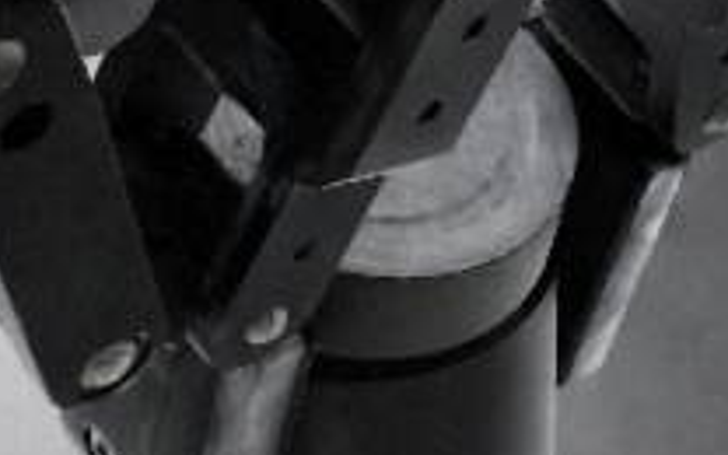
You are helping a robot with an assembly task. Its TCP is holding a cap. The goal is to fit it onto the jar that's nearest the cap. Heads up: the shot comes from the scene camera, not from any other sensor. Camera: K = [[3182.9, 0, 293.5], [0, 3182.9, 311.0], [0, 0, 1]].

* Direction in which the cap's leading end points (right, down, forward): [-0.16, 0.63, 0.76]
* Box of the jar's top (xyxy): [150, 123, 555, 381]
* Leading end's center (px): (347, 195)
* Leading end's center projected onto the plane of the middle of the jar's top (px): (349, 247)
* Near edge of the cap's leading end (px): (345, 357)
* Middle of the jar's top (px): (352, 246)
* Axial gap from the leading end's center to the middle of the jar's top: 6.5 mm
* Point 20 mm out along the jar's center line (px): (346, 83)
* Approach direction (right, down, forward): [0.04, 0.76, 0.65]
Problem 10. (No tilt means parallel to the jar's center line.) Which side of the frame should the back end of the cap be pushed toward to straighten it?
Left
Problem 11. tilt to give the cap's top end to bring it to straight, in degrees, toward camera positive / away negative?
-10°
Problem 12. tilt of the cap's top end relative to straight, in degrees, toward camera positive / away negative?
+10°
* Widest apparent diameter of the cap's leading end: 416 px
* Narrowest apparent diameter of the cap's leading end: 304 px
